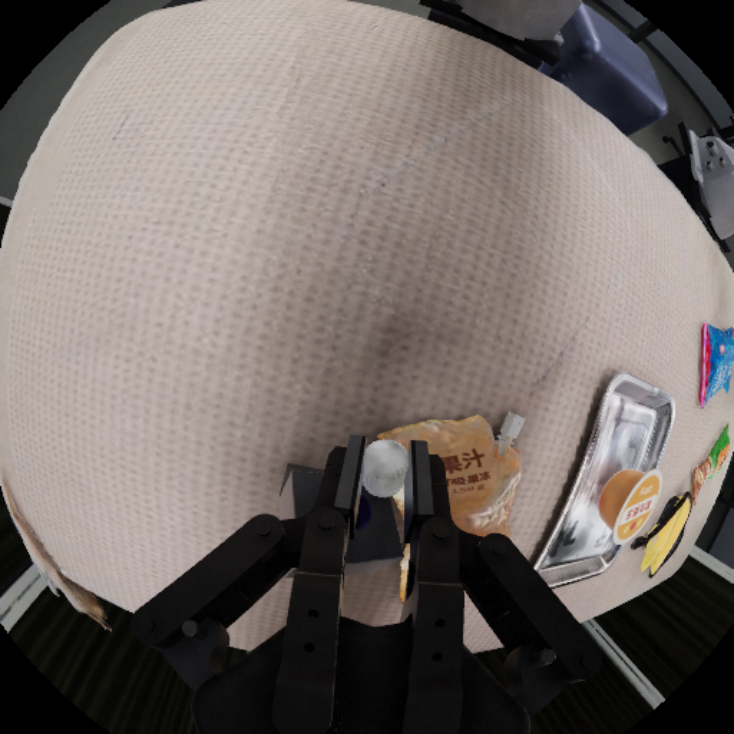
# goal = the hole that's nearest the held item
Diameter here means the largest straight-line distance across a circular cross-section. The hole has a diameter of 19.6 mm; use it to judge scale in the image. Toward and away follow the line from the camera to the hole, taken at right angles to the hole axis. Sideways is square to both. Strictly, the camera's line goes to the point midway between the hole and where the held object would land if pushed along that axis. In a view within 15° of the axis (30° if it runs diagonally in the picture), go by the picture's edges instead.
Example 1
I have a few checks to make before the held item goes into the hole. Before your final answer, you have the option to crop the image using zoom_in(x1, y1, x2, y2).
zoom_in(310, 420, 460, 570)
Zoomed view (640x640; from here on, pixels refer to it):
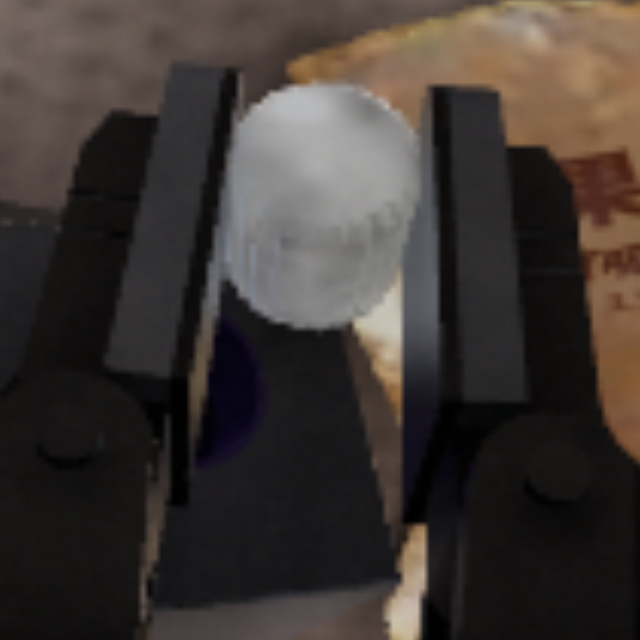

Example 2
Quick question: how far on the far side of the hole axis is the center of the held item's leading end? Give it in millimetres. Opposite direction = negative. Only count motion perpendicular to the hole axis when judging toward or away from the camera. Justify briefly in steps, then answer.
Leading end at (312, 254), hole at (175, 377)
Gap along the axis ≈ 14.1 mm
Pushed straight in, it lands at (259, 309)
Its miss has a component of 107.2 px away from the camera
Scale that way ≈ 7.38 px/mm
Offset = 107.2 / 7.38 = 14.5 mm
So: 14.5

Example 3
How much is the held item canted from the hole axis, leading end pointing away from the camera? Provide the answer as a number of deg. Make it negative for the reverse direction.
15
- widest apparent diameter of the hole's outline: 179 px
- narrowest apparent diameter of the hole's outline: 151 px
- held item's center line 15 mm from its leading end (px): (322, 182)
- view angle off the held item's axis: 29 deg
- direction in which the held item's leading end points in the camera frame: [-0.03, 0.76, 0.65]
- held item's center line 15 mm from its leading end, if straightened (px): (377, 185)
